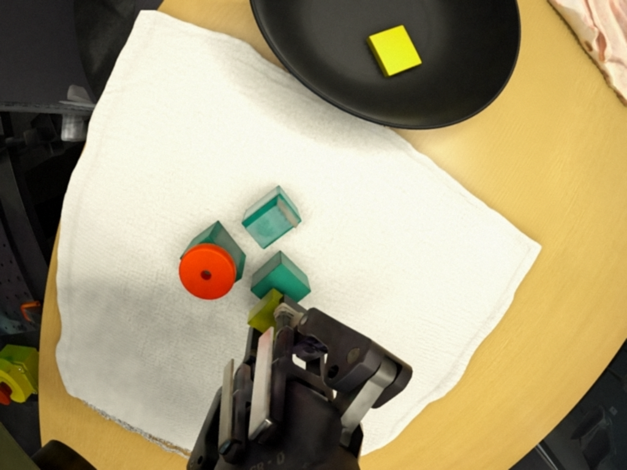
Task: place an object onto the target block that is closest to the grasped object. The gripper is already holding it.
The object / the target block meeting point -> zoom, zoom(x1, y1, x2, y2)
zoom(210, 230, 350, 370)
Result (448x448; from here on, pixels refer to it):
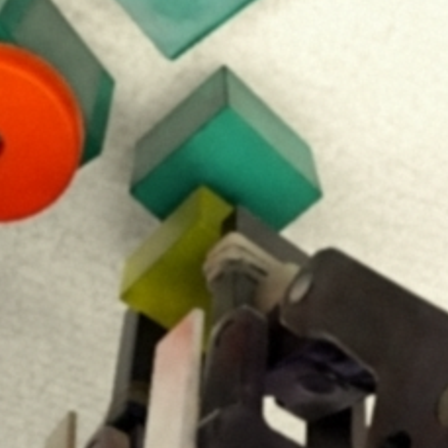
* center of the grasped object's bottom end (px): [214, 260]
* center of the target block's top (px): [226, 196]
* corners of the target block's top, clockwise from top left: [125, 193], [227, 104], [326, 197], [225, 279]
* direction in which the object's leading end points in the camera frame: [-0.08, -0.35, 0.93]
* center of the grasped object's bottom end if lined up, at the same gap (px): [227, 215]
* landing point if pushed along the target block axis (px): [213, 240]
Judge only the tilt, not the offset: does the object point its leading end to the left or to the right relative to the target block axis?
right
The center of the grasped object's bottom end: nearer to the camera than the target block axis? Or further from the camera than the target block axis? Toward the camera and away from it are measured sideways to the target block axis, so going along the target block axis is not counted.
further
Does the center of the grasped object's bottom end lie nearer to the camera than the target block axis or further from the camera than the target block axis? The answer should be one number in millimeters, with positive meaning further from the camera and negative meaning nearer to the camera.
11
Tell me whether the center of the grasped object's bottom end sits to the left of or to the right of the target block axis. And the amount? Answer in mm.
left, 3 mm
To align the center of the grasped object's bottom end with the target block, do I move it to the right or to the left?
right
